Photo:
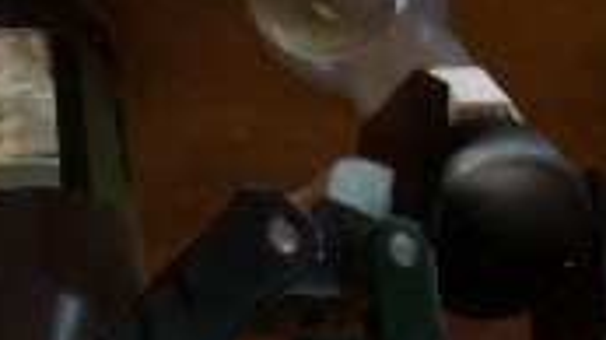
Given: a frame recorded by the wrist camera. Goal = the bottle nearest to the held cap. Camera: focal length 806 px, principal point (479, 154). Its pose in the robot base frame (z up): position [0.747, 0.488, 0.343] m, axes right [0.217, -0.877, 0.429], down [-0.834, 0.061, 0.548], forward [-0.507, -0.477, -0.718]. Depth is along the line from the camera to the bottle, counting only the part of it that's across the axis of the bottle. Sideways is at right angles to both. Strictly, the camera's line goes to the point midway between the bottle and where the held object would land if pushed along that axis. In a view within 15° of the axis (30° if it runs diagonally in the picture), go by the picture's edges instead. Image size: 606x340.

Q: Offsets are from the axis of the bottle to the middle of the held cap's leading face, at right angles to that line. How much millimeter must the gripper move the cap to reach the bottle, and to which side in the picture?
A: 3.0 mm to the right
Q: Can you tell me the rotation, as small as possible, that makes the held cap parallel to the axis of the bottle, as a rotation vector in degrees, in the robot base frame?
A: [12, -9, 0]
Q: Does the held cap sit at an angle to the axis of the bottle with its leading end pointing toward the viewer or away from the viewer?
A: Away
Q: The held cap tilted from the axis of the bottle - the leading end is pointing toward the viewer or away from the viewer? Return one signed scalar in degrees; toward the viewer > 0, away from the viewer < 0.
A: -15
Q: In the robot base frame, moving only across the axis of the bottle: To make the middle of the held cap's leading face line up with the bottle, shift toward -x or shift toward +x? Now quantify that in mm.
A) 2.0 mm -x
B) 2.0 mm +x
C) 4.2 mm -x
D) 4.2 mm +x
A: B
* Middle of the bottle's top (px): (470, 158)
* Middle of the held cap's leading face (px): (480, 196)
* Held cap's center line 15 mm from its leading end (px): (502, 233)
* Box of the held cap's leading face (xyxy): [395, 114, 562, 272]
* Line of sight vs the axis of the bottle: 44 degrees
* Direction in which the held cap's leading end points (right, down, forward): [-0.27, -0.41, 0.87]
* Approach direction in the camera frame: [-0.43, -0.55, 0.72]
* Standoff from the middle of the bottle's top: 10.6 mm
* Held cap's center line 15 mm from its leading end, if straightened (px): (514, 243)
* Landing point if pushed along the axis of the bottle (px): (458, 166)
